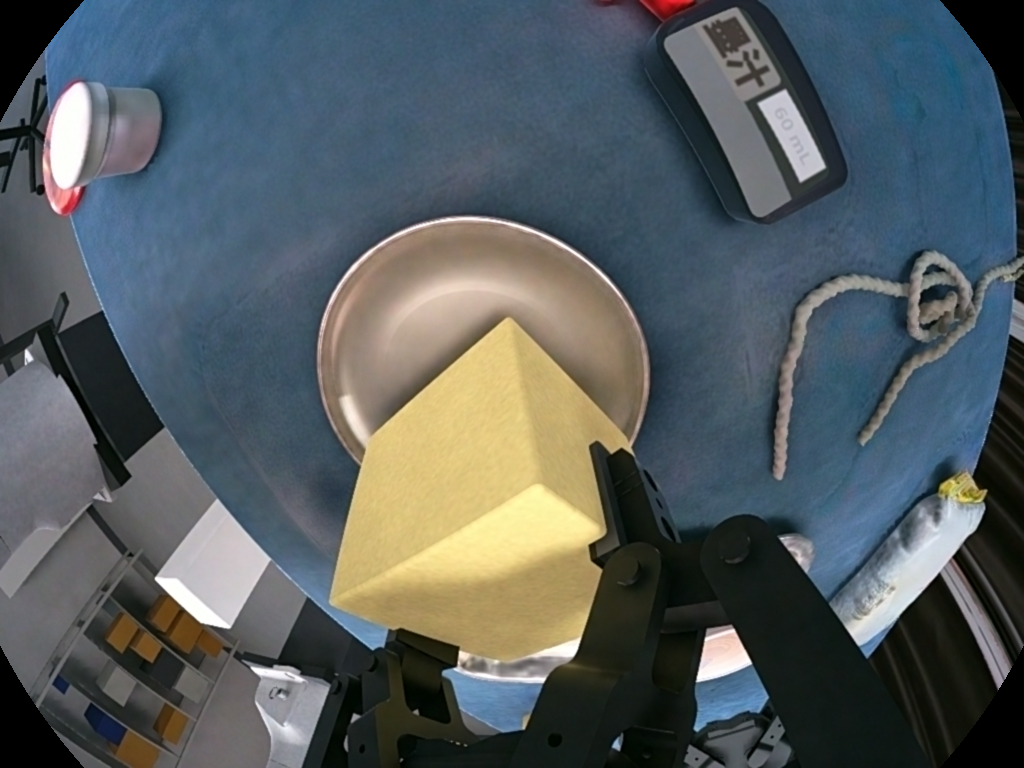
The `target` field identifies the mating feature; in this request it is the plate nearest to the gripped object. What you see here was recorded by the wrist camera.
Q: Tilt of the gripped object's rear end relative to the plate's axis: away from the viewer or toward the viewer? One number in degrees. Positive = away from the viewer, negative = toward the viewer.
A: +4
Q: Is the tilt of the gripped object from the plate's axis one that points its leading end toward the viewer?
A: yes
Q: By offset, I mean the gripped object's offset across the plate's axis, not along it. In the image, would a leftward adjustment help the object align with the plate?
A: Yes
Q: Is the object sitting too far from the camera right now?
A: Yes
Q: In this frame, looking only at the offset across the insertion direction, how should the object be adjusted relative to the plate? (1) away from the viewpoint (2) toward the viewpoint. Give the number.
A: 2
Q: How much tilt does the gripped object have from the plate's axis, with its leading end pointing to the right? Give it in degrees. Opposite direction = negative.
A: -11
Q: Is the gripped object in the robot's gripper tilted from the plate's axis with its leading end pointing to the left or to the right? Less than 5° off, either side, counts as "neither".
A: left
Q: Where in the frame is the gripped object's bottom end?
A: (500, 439)
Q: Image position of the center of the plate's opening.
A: (471, 401)
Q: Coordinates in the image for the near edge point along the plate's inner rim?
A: (515, 227)
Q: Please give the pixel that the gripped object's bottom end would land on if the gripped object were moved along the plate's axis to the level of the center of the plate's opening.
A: (503, 422)
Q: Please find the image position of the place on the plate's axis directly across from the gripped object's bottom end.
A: (466, 416)
